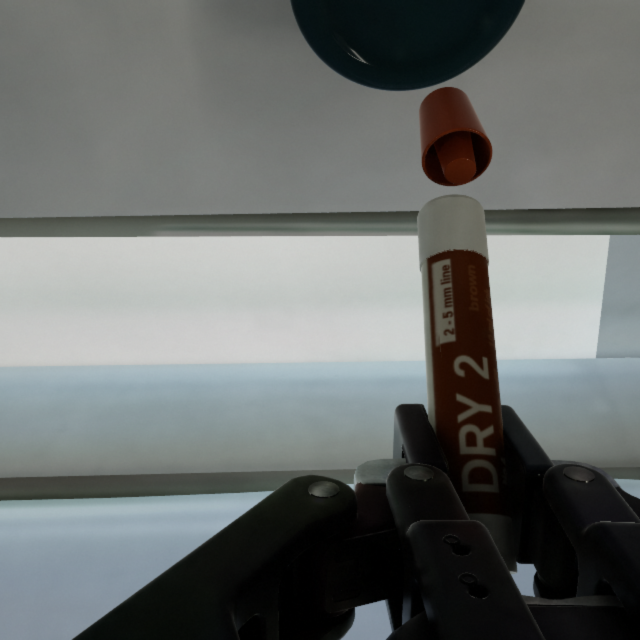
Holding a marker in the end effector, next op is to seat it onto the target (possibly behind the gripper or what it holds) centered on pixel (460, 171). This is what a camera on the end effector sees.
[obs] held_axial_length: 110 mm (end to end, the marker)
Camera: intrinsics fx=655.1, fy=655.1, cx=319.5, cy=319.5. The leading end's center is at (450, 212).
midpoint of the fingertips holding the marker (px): (450, 441)
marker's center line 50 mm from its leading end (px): (463, 389)
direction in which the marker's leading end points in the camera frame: [0.02, -0.91, 0.42]
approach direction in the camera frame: [-0.03, -0.77, 0.63]
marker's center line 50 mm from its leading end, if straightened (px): (485, 363)
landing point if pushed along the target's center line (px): (447, 200)
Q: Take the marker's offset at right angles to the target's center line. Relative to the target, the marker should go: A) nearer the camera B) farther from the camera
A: A
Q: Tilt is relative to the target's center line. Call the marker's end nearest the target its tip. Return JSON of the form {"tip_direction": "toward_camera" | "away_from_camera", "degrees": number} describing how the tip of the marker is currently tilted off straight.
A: {"tip_direction": "toward_camera", "degrees": 13}
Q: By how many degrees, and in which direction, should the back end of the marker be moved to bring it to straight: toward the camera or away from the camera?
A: 13°, toward the camera
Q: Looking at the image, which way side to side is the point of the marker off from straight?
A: Right
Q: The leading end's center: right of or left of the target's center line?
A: left
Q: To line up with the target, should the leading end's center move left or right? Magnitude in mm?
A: right, 5.1 mm
